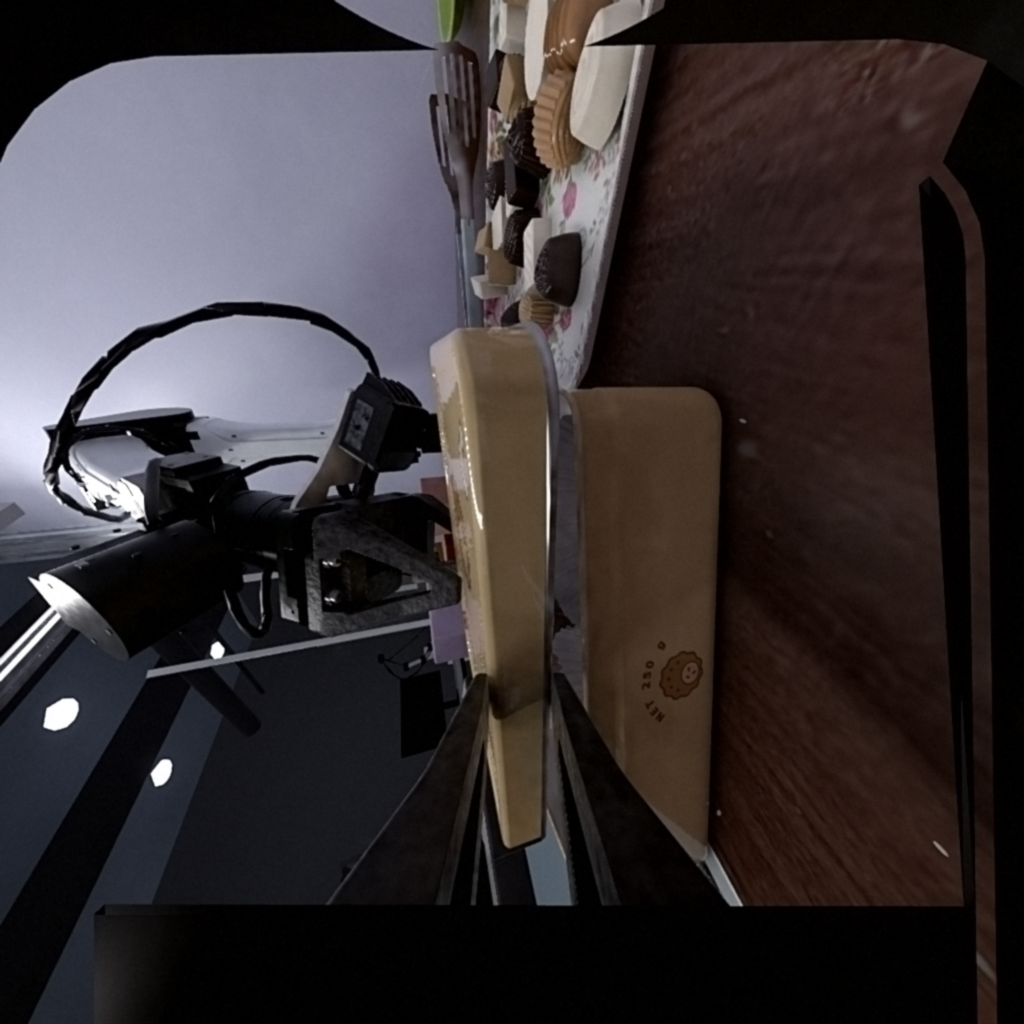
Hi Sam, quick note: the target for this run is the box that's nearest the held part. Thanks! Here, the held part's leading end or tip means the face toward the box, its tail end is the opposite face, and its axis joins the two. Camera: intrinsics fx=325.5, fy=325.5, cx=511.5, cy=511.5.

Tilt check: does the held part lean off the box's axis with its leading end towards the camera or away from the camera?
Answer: Towards
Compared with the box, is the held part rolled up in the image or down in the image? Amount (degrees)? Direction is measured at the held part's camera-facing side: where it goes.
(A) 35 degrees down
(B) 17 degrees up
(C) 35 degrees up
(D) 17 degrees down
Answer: D
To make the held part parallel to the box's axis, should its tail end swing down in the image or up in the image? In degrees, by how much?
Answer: Up, 1 degree
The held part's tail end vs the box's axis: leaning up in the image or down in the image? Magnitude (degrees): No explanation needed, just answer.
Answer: Down, 1 degree
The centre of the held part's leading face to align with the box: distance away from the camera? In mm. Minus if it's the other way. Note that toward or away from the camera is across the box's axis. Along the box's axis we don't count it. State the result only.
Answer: 11.2
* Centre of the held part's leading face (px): (502, 580)
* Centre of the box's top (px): (526, 617)
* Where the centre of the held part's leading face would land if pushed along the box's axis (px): (526, 576)
